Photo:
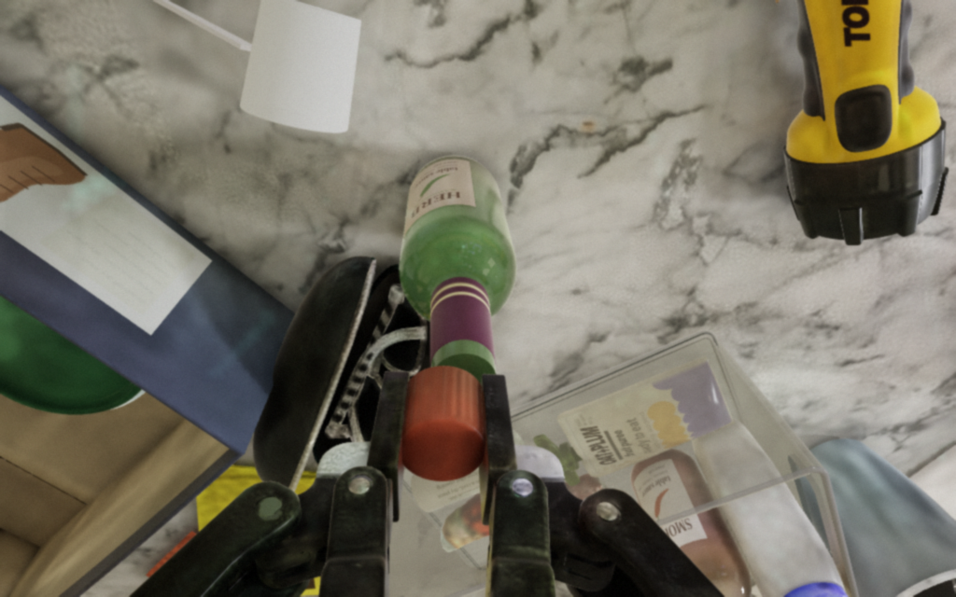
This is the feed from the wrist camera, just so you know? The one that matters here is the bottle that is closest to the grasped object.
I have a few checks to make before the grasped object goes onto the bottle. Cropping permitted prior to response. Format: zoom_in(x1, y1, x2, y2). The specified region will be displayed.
zoom_in(370, 300, 560, 490)
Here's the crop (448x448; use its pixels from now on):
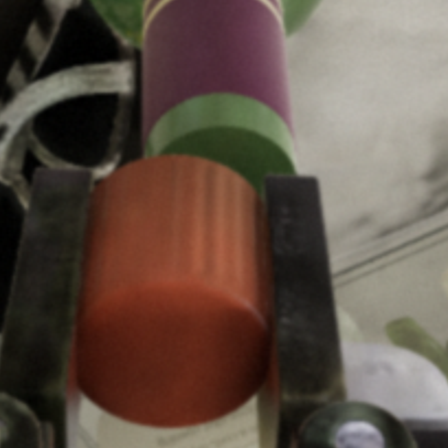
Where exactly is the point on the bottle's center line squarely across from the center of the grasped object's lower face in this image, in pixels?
(223, 240)
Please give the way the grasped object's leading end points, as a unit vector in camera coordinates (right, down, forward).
[-0.03, -0.51, 0.86]
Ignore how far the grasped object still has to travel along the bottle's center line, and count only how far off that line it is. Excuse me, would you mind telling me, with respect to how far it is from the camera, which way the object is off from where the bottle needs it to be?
Too near the camera
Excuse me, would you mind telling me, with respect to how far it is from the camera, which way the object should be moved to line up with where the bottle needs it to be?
Farther from the camera
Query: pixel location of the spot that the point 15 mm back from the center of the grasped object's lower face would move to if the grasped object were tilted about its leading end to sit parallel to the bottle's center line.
(174, 314)
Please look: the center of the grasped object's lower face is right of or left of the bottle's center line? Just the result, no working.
left
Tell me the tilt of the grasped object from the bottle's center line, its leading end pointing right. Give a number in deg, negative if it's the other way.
+1
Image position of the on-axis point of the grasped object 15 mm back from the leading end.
(171, 316)
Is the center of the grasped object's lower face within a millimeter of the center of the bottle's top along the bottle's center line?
no
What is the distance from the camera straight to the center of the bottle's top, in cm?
18.0 cm
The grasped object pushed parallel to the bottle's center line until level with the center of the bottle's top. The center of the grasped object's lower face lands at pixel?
(174, 179)
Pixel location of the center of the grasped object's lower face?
(174, 229)
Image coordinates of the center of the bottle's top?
(221, 190)
